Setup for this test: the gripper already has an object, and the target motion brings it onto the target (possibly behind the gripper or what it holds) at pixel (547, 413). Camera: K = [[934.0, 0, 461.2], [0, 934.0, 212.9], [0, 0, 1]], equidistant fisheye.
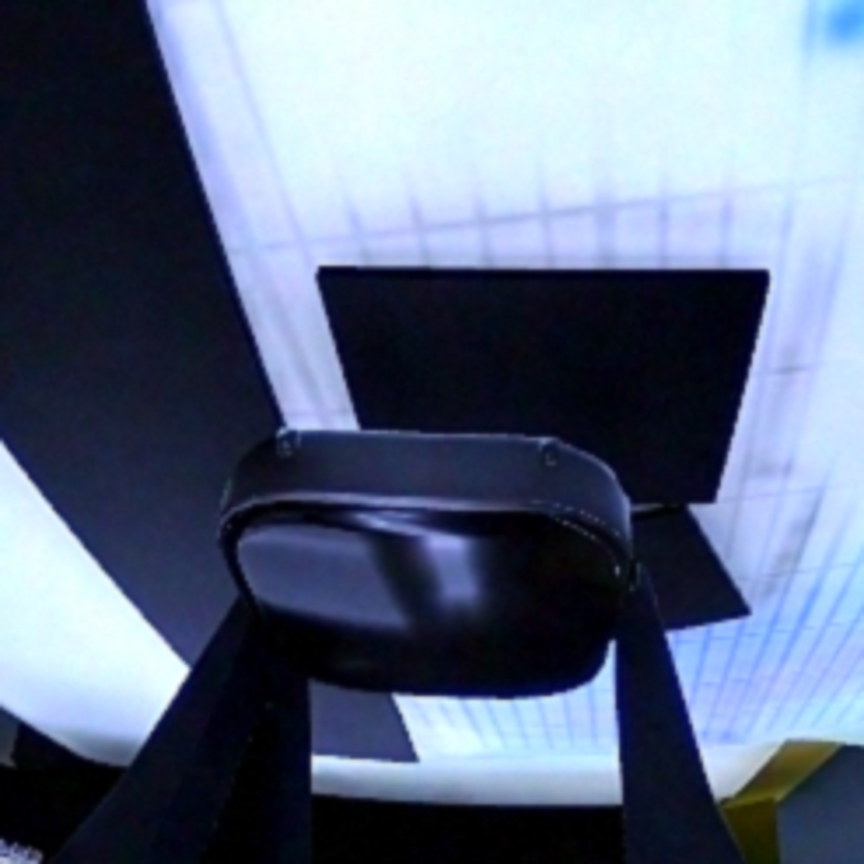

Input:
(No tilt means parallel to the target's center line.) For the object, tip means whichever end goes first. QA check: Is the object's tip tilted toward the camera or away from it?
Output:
The tip is tilted 3° away from the camera.
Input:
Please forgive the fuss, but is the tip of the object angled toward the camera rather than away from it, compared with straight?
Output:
No
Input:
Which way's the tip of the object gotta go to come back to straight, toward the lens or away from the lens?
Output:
Toward
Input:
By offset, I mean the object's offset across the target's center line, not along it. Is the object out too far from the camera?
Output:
No
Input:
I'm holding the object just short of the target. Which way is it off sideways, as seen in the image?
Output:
Left.
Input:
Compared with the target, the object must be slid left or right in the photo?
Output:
Right
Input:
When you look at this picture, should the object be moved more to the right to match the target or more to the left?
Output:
right
